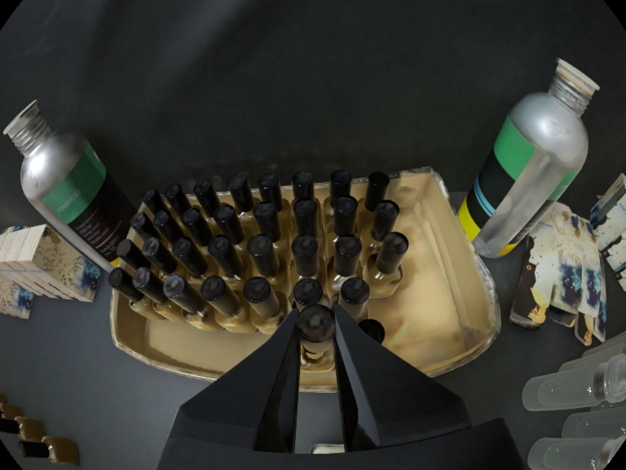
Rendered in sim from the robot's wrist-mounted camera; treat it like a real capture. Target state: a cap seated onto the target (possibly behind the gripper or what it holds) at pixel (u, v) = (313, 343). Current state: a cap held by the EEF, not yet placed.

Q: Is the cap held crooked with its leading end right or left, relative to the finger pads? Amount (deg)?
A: 0°

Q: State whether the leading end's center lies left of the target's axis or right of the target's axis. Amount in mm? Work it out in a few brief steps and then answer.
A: Leading end at (317, 337), target at (313, 343)
Gap along the axis ≈ 3.4 mm
Pushed straight on, it lands at (317, 339)
Its miss has a component of 4.2 px right
Scale that way ≈ 2.01 px/mm
Offset = 4.2 / 2.01 = 2.1 mm
=> 2.1 mm right

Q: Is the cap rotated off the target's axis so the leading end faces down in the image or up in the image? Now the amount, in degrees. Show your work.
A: Leading end at (317, 337)
20 mm back along its center line: (316, 328)
If it were straight, that would be at (315, 329)
The difference has a component of 0.9 px up in the image
At about 2.32 px/mm, that's 0.9 / 2.32 = 0.4 mm
Its top leans asin(0.4 / 20) = 1° that way, so its leading end points down in the image
=> 1° down

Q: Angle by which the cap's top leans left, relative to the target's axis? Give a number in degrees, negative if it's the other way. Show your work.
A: Leading end at (317, 337)
20 mm back along its center line: (316, 328)
If it were straight, that would be at (315, 329)
The difference has a component of 0.8 px right
At about 2.42 px/mm, that's 0.8 / 2.42 = 0.3 mm
Its top leans asin(0.3 / 20) = 1° that way, so its leading end points left
=> -1

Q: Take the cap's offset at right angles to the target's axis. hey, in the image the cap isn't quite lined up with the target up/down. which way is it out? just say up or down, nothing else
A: up

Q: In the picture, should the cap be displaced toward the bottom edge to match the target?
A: Yes
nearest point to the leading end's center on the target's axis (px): (312, 341)
